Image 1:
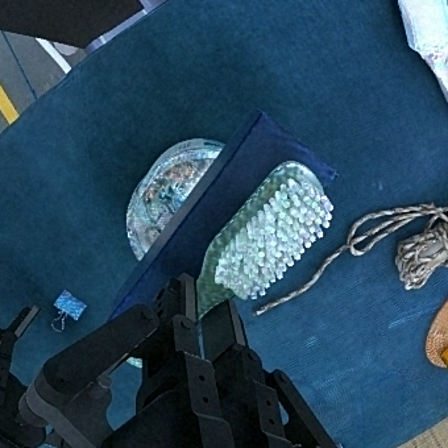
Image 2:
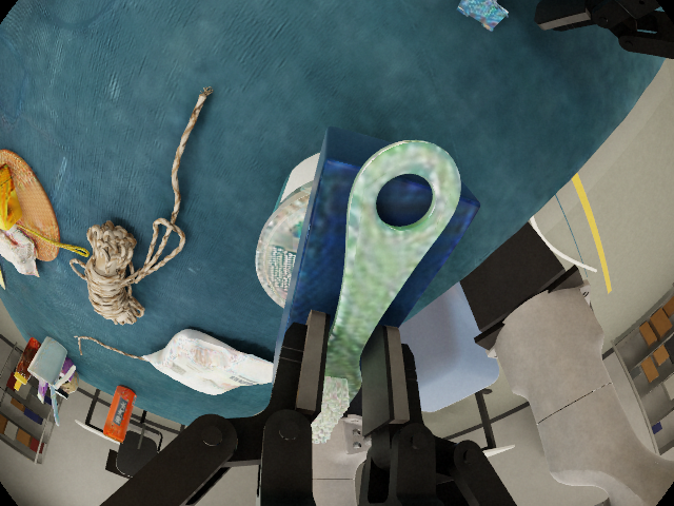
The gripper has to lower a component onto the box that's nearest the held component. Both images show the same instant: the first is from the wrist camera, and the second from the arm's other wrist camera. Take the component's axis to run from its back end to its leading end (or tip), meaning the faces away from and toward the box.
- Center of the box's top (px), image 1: (212, 259)
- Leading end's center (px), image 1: (208, 289)
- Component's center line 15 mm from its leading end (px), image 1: (207, 308)
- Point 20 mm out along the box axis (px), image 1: (213, 278)
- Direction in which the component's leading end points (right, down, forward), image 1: [0.03, -0.42, 0.91]
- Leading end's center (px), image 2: (340, 345)
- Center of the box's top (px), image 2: (342, 332)
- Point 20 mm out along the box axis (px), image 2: (343, 371)
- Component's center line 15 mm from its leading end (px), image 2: (342, 376)
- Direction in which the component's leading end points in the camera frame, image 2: [-0.04, -0.55, 0.83]
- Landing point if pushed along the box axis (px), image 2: (339, 318)
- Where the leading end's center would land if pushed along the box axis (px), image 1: (208, 275)
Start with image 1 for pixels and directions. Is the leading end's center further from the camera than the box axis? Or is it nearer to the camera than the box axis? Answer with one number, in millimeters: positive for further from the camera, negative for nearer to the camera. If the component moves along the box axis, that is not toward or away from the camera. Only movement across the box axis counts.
10.4
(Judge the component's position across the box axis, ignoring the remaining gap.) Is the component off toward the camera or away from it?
away
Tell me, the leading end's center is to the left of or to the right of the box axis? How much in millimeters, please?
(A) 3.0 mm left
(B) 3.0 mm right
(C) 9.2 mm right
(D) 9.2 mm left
A
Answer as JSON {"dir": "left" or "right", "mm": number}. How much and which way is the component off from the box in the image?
{"dir": "left", "mm": 3.0}
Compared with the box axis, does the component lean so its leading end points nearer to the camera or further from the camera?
Nearer
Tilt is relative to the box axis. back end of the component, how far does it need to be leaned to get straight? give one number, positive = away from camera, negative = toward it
-6°
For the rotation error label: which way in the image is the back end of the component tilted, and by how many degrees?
Left, 4°
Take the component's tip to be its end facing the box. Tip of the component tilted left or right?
Right
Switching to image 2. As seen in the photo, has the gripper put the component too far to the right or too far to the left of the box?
It has put it too far to the left.
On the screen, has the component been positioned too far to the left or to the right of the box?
It has been positioned too far to the left.
